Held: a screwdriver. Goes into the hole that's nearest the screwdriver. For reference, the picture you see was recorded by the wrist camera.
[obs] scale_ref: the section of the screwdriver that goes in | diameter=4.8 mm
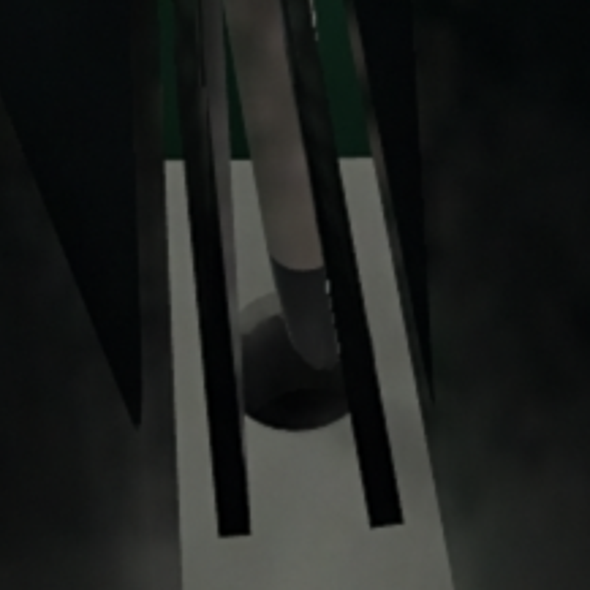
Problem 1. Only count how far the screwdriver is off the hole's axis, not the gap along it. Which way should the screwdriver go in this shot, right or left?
It should go left.
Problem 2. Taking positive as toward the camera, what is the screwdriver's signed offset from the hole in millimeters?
+3 mm
